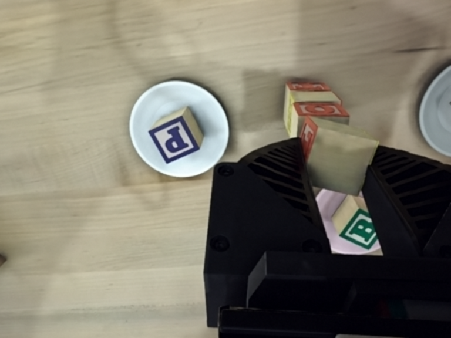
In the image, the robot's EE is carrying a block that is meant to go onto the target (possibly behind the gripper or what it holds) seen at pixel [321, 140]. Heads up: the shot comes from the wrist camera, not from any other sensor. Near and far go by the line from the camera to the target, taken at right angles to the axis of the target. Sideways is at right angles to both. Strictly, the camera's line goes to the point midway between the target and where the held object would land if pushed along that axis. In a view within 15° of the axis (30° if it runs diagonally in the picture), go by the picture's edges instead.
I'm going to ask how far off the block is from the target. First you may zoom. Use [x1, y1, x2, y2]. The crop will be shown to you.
[270, 100, 370, 200]
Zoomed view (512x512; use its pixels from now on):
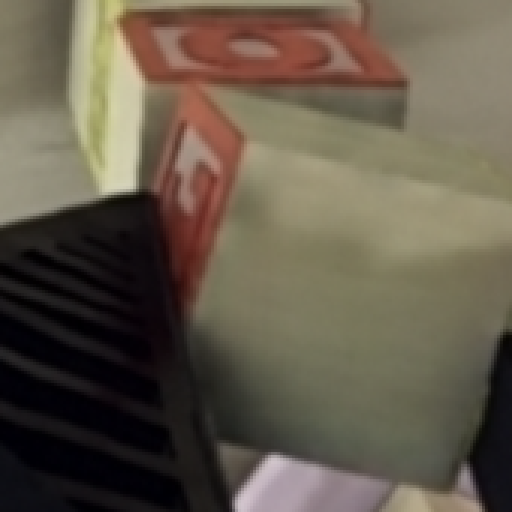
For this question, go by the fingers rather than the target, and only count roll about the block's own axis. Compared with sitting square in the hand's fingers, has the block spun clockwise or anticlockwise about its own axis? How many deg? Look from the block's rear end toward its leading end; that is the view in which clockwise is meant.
12 degrees clockwise
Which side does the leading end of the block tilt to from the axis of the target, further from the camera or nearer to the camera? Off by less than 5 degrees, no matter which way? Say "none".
none
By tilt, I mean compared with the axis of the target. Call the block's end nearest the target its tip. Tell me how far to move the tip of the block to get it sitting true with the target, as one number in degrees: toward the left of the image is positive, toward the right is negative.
-3°
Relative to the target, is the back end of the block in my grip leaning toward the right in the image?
Yes
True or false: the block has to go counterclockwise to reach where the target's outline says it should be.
True.
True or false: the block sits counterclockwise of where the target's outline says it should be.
False.
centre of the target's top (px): (262, 207)
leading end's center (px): (282, 241)
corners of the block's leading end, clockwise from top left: (187, 79), (464, 145), (374, 396), (108, 334)
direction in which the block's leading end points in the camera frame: [0.04, -0.31, 0.95]
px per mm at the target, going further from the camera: 8.2
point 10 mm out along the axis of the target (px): (278, 237)
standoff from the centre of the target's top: 12 mm
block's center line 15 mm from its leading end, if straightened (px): (311, 292)
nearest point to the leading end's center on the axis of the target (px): (281, 242)
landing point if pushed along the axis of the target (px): (263, 206)
